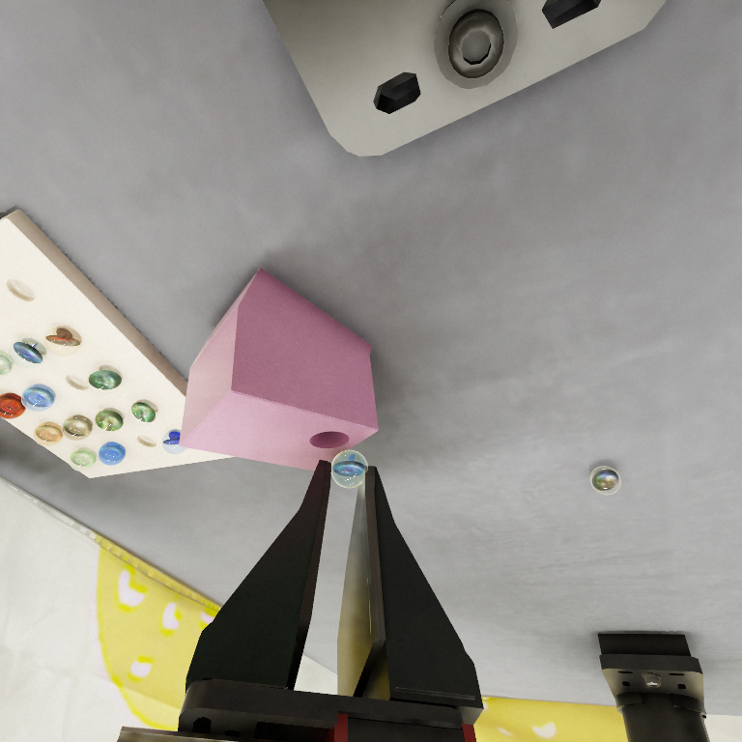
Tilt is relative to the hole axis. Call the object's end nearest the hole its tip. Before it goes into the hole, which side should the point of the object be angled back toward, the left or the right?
It should be angled back toward the left.
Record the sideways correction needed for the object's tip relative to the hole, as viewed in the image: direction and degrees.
Left, 5°
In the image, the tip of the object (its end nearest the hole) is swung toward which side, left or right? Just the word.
right
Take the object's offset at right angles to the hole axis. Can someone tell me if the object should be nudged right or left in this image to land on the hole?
It should be nudged left.
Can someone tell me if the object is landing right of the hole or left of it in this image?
It's landing right of it.
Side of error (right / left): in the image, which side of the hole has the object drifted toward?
Right
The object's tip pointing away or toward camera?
away
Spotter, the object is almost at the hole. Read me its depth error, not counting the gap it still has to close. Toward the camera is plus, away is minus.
-9 mm
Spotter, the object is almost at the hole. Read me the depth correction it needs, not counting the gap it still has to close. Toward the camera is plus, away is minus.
+9 mm
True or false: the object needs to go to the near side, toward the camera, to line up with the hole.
True
